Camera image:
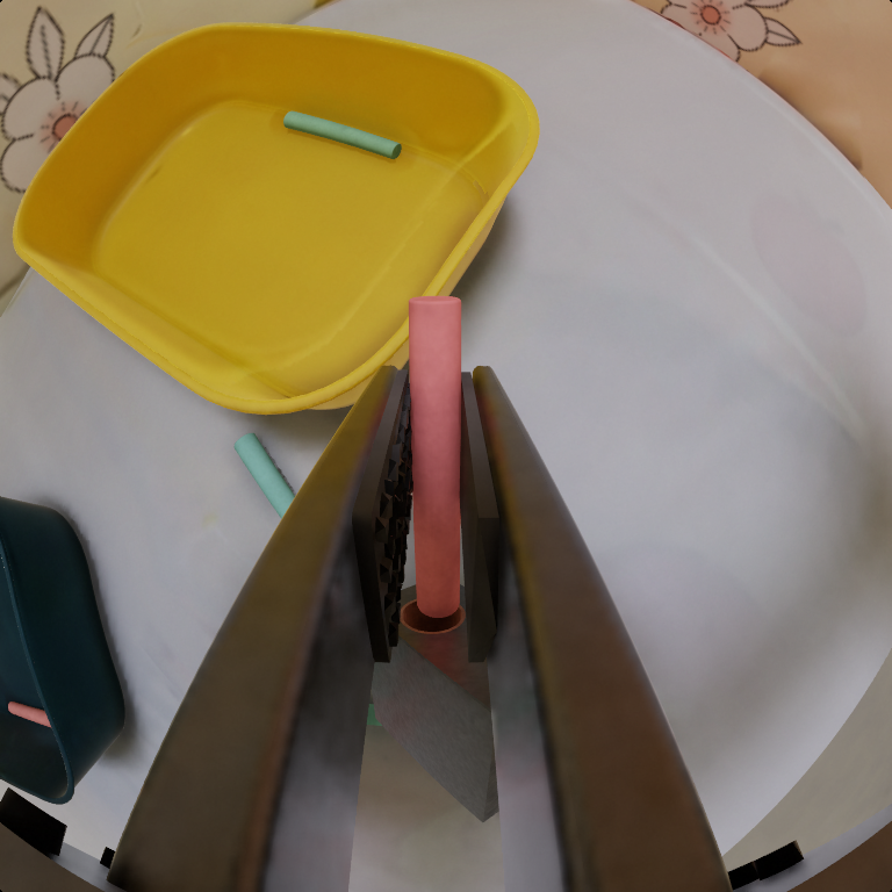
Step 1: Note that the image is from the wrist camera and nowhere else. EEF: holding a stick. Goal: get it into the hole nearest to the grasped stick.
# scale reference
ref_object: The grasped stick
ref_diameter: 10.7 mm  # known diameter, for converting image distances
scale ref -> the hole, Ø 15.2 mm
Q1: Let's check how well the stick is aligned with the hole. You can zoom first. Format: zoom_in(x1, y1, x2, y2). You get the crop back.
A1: zoom_in(350, 470, 580, 700)
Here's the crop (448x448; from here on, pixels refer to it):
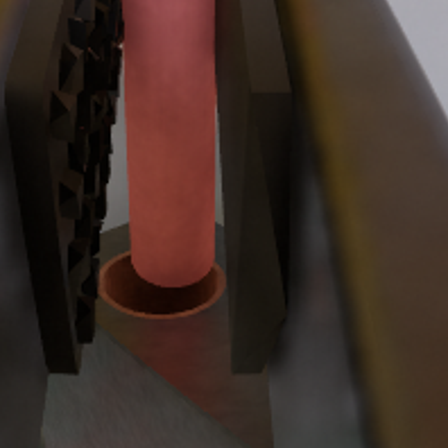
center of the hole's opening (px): [161, 280]
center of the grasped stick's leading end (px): [172, 258]
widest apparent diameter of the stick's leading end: 83 px
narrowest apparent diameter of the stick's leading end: 59 px
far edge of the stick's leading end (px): [172, 230]
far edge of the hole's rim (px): [161, 249]
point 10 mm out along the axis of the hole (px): [160, 215]
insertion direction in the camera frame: [0.00, 0.98, 0.22]
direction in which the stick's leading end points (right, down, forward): [0.00, 0.90, 0.44]
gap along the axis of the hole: 2.9 mm
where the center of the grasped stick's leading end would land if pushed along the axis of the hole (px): [172, 276]
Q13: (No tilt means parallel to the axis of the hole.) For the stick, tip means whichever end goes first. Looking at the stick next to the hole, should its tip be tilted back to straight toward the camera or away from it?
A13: Its tip should be tilted back toward the camera.
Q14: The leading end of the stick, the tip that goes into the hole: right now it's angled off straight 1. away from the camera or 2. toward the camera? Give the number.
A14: 1
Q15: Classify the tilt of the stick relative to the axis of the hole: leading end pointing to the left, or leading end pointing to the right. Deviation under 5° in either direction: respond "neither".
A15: neither
